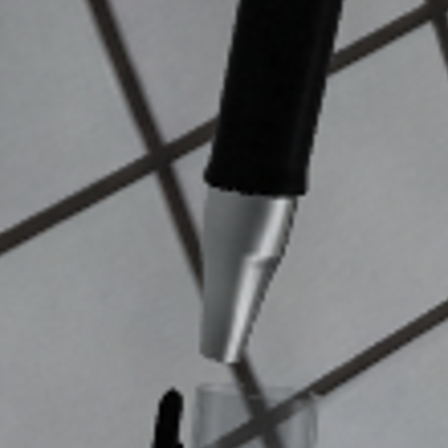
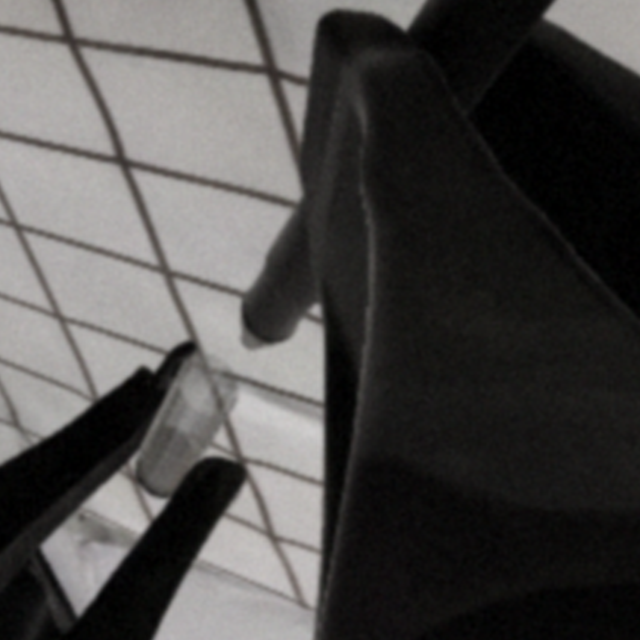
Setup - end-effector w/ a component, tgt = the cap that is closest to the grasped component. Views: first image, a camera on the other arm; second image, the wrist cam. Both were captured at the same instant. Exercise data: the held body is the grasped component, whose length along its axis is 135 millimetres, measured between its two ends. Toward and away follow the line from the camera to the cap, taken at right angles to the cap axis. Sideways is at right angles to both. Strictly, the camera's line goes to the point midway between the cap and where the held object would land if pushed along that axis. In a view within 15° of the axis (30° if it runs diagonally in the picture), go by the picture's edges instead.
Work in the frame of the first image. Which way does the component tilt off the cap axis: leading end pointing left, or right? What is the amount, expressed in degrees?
left, 6 degrees

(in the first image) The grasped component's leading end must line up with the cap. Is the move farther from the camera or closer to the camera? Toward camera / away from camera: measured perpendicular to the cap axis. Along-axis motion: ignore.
closer

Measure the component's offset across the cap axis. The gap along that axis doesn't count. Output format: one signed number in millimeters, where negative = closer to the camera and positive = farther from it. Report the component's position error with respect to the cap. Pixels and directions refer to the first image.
10

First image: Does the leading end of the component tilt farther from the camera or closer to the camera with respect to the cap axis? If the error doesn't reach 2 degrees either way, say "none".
farther

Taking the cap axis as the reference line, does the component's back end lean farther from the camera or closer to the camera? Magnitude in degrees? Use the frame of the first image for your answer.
closer, 7 degrees

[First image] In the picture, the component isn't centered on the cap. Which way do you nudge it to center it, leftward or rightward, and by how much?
Rightward, 3 mm

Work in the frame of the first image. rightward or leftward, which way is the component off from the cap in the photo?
leftward
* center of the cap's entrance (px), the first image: (257, 390)
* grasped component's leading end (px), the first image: (219, 359)
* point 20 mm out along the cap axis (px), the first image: (280, 142)
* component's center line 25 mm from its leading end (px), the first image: (275, 73)
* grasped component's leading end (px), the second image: (251, 339)
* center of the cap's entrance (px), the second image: (208, 384)
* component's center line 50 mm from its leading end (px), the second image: (319, 240)
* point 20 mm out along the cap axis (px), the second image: (236, 333)
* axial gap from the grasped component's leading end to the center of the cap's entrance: 1 mm
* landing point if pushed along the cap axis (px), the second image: (249, 342)
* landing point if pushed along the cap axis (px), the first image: (218, 375)
